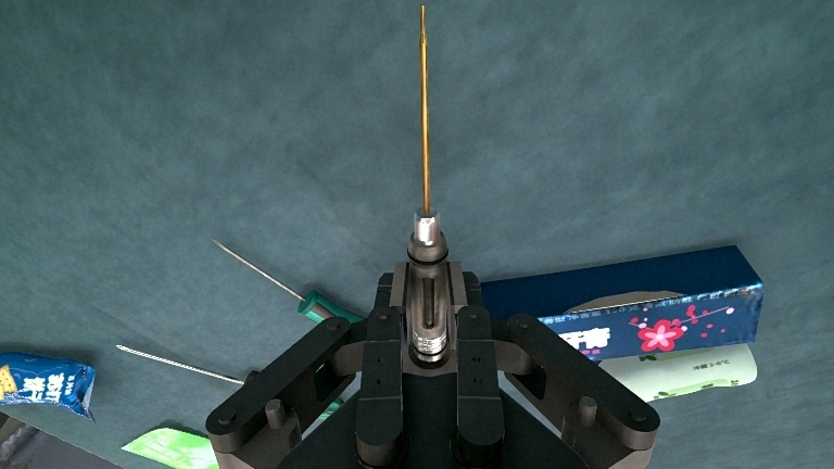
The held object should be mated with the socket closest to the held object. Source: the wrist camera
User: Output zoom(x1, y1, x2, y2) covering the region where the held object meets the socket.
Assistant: zoom(350, 260, 490, 400)
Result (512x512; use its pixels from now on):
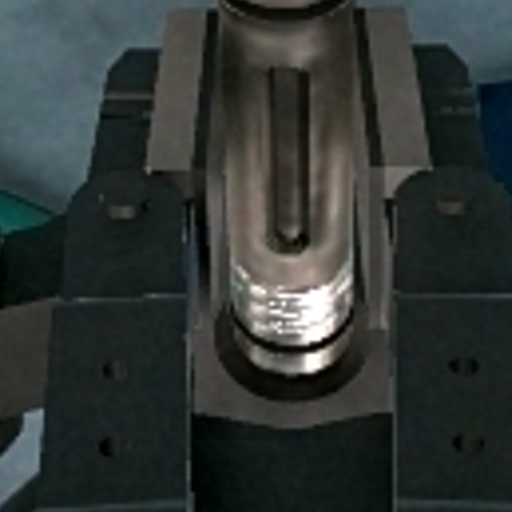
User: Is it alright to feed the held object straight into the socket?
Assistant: Not yet. Swing the held object's rear end 3 deg closer to the camera, pivoting on its leading end. Then slide it straight in.
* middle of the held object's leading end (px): (293, 331)
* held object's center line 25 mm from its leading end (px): (290, 215)
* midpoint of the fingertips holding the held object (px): (287, 99)
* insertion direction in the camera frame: [0.03, 0.76, 0.65]
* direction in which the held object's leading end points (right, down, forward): [0.03, 0.80, 0.60]
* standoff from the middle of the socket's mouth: 1.1 mm
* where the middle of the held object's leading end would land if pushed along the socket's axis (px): (293, 336)
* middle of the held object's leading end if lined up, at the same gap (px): (292, 328)
